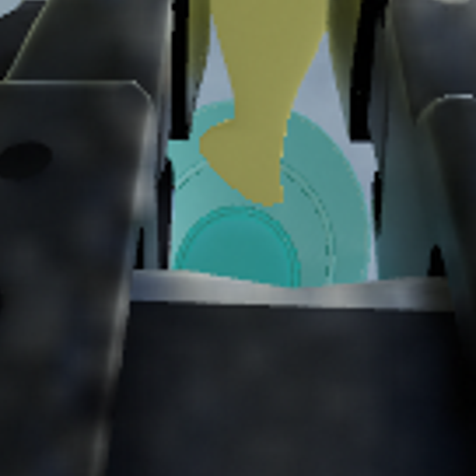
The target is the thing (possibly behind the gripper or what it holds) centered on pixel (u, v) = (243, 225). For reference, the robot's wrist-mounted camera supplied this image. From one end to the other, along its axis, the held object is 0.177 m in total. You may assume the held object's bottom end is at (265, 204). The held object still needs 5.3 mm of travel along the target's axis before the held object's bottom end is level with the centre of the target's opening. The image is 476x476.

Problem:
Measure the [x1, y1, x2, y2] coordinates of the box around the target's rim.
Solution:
[119, 102, 365, 380]
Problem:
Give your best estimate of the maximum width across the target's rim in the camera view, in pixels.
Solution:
278 px
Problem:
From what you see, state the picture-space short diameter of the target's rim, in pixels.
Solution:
246 px
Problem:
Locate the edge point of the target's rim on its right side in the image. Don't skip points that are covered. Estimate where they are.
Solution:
(366, 226)
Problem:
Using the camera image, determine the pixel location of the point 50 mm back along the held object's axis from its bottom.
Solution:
(270, 164)
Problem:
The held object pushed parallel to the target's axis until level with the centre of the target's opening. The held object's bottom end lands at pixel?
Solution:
(264, 207)
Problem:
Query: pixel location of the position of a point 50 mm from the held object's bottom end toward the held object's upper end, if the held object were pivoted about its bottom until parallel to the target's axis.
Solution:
(274, 165)
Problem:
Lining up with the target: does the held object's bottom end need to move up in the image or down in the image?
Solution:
down
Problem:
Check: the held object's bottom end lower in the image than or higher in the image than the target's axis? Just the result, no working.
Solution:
higher
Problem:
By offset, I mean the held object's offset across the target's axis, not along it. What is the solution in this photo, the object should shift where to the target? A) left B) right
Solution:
A
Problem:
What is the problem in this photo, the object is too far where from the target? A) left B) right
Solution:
B
